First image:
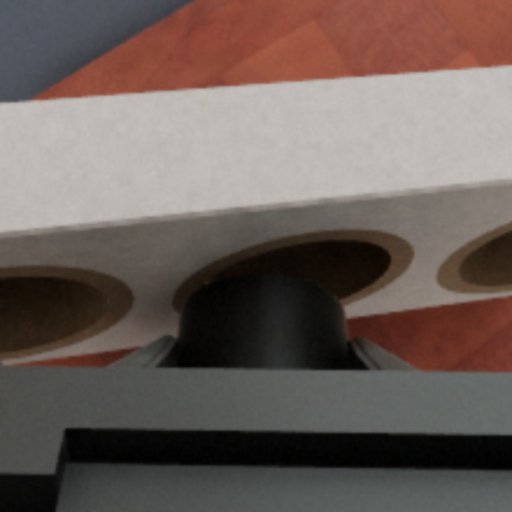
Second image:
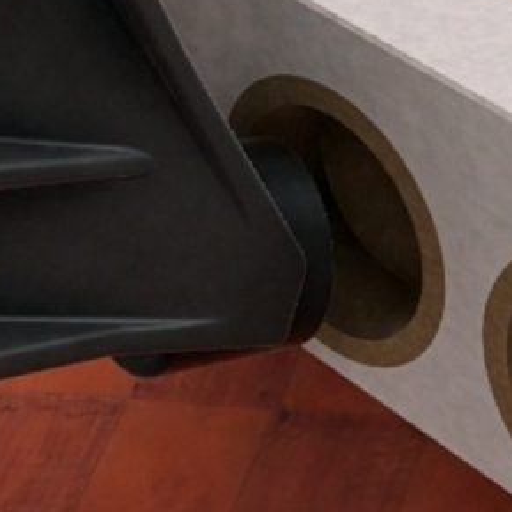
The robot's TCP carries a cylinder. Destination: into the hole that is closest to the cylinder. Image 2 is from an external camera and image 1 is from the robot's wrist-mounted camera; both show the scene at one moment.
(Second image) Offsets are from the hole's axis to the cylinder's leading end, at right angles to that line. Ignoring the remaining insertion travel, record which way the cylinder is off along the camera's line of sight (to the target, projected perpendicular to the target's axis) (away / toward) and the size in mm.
Away, 7.0 mm
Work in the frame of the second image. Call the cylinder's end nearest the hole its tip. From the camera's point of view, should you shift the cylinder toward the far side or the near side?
The near side
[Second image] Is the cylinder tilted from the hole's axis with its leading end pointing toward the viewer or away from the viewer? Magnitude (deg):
toward, 1°
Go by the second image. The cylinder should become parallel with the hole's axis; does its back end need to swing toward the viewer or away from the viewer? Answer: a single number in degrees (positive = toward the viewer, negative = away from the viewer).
1
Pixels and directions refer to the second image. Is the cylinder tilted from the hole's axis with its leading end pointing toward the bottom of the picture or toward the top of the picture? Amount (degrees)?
down, 16°
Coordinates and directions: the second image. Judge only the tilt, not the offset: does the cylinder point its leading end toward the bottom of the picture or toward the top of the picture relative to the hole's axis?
down
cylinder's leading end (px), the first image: (262, 318)
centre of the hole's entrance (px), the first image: (294, 281)
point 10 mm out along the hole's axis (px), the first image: (307, 341)
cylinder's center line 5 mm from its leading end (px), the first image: (262, 346)
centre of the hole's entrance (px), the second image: (329, 223)
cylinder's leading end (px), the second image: (277, 241)
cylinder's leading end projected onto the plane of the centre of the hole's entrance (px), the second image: (299, 229)
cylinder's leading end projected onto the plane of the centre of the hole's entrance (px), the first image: (258, 294)
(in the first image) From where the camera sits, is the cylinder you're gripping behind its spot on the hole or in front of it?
Behind
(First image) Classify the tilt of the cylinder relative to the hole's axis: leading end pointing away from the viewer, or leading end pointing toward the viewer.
away
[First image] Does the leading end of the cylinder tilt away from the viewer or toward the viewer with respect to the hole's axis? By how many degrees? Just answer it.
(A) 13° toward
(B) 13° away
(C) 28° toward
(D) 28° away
B
